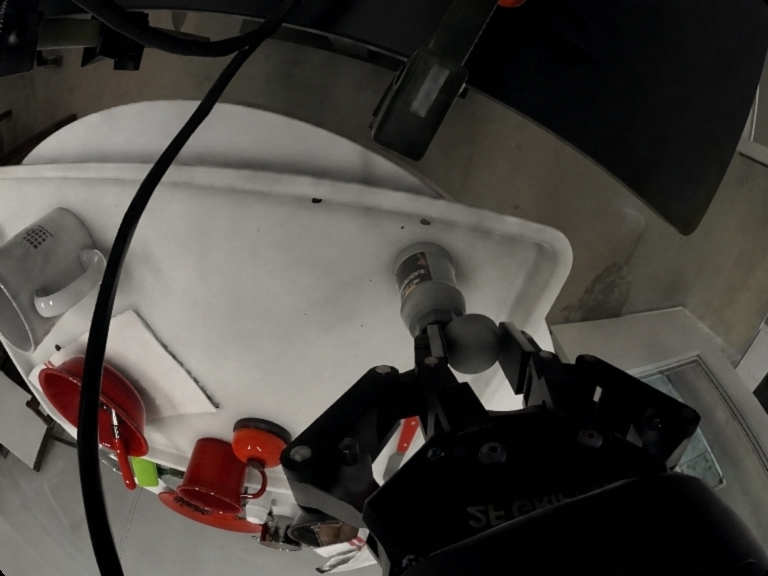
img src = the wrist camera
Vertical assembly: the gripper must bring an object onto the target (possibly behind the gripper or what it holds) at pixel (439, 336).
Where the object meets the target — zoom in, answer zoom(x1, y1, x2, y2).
zoom(390, 270, 550, 430)
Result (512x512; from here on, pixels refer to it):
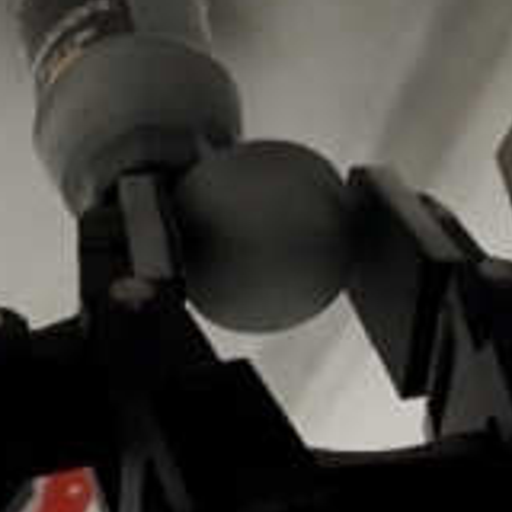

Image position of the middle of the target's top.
[159, 212]

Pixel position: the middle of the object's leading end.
[257, 226]

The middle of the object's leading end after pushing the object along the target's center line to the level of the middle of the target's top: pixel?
[245, 190]

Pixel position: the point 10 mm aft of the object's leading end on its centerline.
[269, 260]

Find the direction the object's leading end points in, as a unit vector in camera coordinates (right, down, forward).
[0.05, -0.38, 0.92]

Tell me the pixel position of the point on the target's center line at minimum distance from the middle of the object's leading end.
[168, 248]

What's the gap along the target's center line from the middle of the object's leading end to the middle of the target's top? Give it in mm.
8.7 mm

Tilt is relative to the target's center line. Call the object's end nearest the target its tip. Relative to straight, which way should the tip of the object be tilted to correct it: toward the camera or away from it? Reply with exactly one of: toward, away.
toward

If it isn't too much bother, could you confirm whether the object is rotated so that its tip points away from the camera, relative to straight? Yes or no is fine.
Yes

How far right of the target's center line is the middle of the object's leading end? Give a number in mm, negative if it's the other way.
14.7

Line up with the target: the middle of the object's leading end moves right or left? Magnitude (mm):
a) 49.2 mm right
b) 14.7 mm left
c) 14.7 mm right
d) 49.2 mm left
b

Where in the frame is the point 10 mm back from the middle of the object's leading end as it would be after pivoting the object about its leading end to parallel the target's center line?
[272, 271]
